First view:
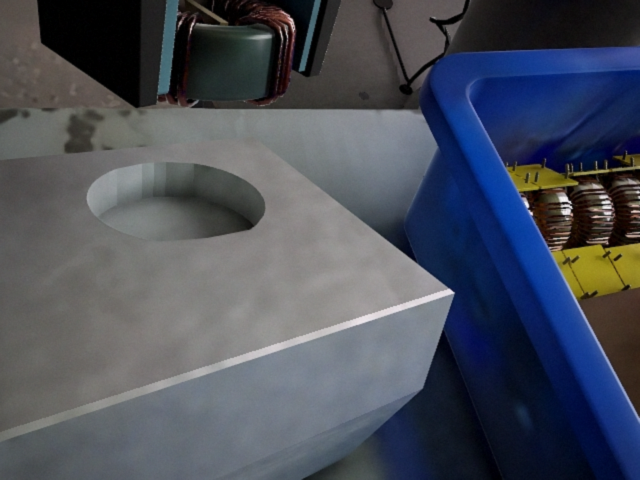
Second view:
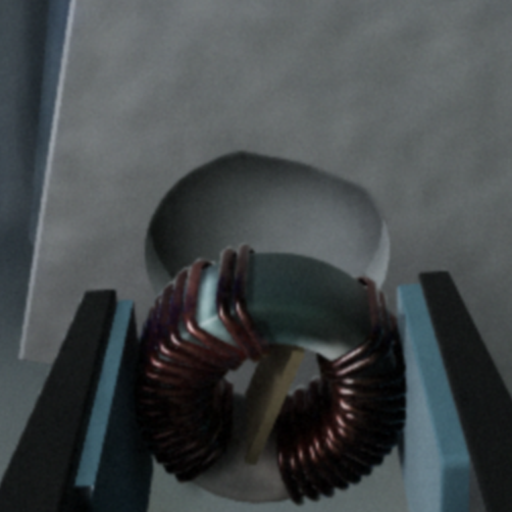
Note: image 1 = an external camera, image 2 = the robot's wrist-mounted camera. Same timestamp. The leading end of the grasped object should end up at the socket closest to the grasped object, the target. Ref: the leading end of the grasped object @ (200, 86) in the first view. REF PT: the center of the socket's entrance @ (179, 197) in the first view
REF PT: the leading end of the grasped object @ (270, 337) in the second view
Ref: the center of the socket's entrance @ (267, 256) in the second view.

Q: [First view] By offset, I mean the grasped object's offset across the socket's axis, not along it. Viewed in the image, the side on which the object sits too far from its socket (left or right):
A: Right

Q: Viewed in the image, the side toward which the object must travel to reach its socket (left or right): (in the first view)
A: Left

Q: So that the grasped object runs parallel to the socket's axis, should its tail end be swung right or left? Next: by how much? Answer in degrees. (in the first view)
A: 1° right

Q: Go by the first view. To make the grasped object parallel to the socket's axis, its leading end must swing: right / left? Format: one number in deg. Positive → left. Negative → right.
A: +1

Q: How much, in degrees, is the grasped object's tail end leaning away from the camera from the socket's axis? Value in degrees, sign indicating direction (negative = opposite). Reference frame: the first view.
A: 0

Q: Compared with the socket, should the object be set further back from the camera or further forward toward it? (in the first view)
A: Further back

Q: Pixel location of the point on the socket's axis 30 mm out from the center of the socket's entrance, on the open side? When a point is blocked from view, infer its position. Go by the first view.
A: (185, 74)

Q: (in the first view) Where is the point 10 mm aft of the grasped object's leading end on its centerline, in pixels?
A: (203, 37)

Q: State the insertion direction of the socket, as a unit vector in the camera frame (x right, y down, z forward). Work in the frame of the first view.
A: [-0.16, 0.85, 0.50]

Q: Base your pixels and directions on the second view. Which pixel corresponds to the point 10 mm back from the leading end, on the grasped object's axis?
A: (272, 383)

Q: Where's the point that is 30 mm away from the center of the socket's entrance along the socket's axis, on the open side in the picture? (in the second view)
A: (270, 371)

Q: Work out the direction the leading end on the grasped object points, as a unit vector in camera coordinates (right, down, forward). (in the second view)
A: [-0.05, -0.52, 0.85]

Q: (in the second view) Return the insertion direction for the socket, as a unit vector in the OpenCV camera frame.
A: [-0.05, -0.51, 0.86]

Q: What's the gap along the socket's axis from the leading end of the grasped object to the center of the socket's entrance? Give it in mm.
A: 29.1 mm

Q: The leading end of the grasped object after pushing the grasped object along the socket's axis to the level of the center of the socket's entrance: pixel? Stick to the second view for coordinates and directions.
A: (268, 229)

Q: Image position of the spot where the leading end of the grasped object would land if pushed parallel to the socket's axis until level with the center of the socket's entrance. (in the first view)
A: (193, 207)
